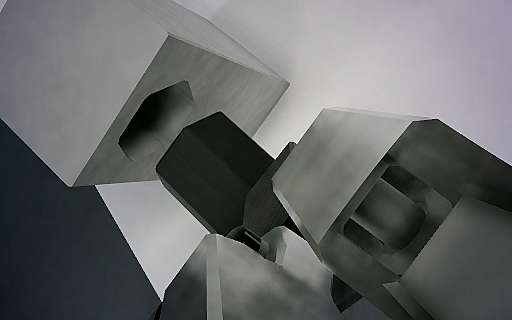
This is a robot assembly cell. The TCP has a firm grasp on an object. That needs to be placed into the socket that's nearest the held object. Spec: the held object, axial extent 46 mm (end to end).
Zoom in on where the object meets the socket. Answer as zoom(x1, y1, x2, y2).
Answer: zoom(120, 40, 350, 270)
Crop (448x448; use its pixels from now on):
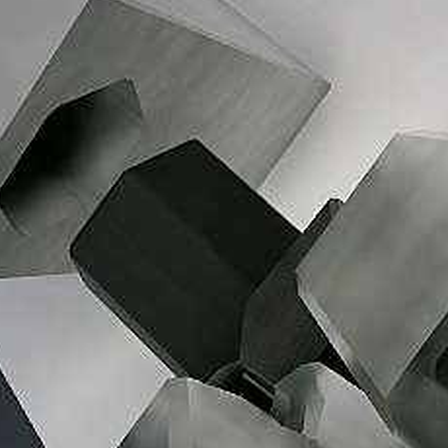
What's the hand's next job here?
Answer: It's lined up and straight, so slide it straight in.
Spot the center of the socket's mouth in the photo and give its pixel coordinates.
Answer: [75, 160]
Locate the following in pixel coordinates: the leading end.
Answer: [136, 209]
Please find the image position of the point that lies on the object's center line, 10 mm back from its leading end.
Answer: [195, 265]
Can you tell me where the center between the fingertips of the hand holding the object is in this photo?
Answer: [268, 322]
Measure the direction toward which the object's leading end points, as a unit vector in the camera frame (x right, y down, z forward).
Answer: [-0.71, -0.65, 0.28]
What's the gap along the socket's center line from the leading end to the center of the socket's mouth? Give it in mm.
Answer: 10.1 mm
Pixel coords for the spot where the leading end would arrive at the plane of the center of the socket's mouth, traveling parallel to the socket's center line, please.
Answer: [78, 157]
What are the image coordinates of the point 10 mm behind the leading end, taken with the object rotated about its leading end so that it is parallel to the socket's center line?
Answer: [197, 262]
